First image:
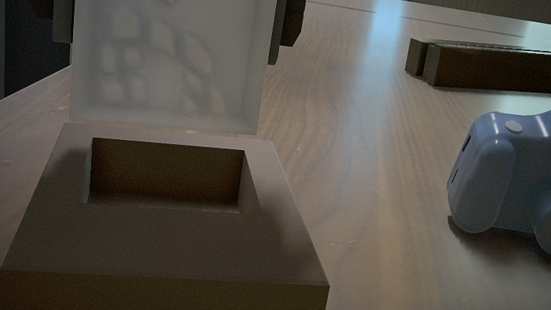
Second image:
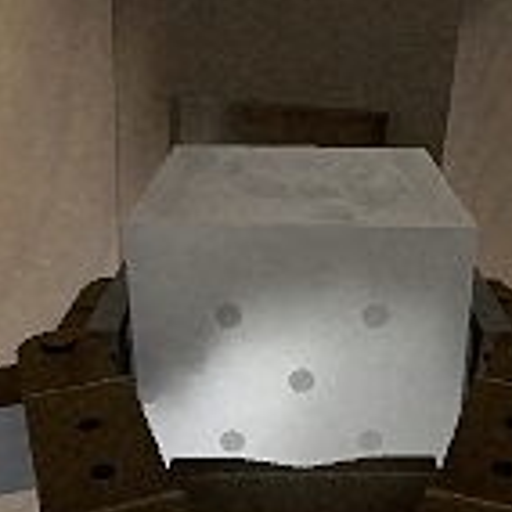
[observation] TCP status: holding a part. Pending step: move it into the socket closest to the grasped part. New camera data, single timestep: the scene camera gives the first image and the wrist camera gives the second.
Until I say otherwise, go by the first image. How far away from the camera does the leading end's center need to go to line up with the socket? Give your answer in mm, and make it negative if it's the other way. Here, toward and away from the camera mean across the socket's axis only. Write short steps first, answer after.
The first image: leading end at [161, 102], socket at [170, 172]
The second image: leading end at [300, 264], socket at [280, 215]
Let g be the gap along the axis, d the offset away from the first image's camera, and s the offset to the right in the first image
s ≈ -4.9 mm
In the first image it looks 22.1 mm out along the axis: 0.92 g + 0.38 d = 22.1
In the second image it looks 10.7 mm out along the axis: 0.29 g + 0.96 d - 0.05 s = 10.7
Solving: g = 22.3 mm, d = 4.2 mm
Answer: -4.2
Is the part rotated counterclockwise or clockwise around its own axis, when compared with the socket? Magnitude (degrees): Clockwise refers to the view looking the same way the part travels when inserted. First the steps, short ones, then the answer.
Across its leading end, its midline runs from [74, 94] to [242, 109]
Matched to the socket, that would run from [75, 93] to [243, 111]
So it's rolled about 3° counterclockwise
Answer: counterclockwise, 3°
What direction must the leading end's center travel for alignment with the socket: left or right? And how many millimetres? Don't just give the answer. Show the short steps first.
Leading end at [161, 102], socket at [170, 172]
Gap along the axis ≈ 22.2 mm
Pushed straight in, it lands at [155, 166]
Its miss has a component of 15.2 px left
Scale that way ≈ 3.09 px/mm
Offset = 15.2 / 3.09 = 4.9 mm
Answer: right, 4.9 mm
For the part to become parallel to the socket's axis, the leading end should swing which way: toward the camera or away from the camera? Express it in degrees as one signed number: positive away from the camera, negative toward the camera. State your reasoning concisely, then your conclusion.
If it were straight, the part would be seen about 73° from end-on
It's seen about 74° from end-on
Its rear end leans 74 - 73 = 1° away from the camera, so its leading end points toward the camera
Answer: 1
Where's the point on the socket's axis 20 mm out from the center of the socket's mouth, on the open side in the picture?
[175, 114]
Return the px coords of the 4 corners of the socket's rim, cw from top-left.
[92, 137], [244, 150], [262, 215], [72, 202]
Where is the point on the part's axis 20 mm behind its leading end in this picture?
[167, 40]
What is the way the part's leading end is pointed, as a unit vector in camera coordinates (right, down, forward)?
[-0.15, 0.93, 0.33]
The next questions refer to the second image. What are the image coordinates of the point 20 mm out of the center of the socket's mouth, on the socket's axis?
[279, 241]
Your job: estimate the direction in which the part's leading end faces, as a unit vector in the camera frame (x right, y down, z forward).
[-0.05, -0.39, 0.92]
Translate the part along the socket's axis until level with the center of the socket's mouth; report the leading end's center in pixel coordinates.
[298, 233]
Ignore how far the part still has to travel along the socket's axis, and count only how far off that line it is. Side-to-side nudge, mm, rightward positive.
-4.5 mm
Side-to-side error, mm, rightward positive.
4.5 mm
